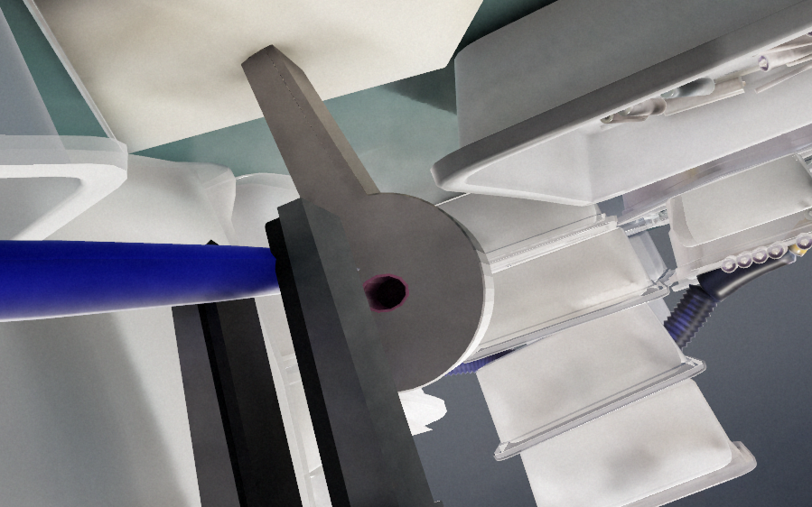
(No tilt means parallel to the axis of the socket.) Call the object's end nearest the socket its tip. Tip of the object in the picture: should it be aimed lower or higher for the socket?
lower
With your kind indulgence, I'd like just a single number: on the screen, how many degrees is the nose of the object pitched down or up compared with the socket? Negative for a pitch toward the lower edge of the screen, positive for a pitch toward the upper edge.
+2°
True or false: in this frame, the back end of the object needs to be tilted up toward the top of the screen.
True
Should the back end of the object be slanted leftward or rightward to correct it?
It should be slanted rightward.
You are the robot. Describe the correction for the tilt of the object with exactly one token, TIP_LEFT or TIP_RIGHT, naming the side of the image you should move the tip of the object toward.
TIP_LEFT
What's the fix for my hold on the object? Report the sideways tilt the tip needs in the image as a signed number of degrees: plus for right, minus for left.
-6°
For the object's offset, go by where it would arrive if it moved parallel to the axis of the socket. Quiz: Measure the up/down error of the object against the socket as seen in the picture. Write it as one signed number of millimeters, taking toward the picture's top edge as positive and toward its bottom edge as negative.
+4.9 mm
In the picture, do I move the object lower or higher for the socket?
Move it lower in the picture.
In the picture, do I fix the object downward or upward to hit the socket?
Fix it downward in the picture.
